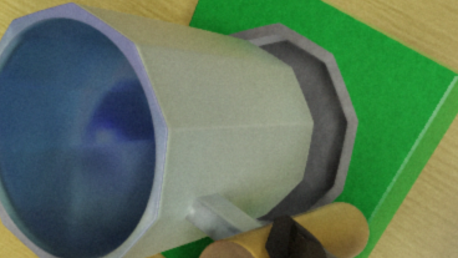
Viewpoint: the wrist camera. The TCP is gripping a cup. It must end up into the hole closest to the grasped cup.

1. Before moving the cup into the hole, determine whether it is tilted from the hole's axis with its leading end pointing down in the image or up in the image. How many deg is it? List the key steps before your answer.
Leading end at (233, 132)
50 mm back along its center line: (166, 136)
If it were straight, that would be at (159, 132)
The difference has a component of 4.6 px down in the image
At about 2.6 px/mm, that's 4.6 / 2.6 = 1.8 mm
Its tail end leans asin(1.8 / 50) = 2° that way, so its leading end points up in the image
So: Up, 2°
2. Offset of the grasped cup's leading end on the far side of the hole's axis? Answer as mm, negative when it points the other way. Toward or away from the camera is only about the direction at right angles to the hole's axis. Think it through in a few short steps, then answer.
Leading end at (233, 132), hole at (259, 133)
Gap along the axis ≈ 4.6 mm
Pushed straight in, it lands at (239, 132)
Its miss has a component of 20.1 px away from the camera
Scale that way ≈ 1.8 px/mm
Offset = 20.1 / 1.8 = 11.2 mm
So: 11.2
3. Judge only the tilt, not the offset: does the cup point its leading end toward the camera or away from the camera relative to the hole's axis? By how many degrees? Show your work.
If it were straight, the cup would be seen about 35° from end-on
It's seen about 31° from end-on
Its tail end leans 35 - 31 = 4° toward the camera, so its leading end points away from the camera
So: Away, 4°
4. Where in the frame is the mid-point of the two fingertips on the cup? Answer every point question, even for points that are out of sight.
(266, 238)
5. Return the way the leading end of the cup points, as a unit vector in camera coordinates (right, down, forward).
[0.49, -0.17, 0.86]
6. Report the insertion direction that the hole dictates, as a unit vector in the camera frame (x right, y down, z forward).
[0.54, -0.13, 0.83]
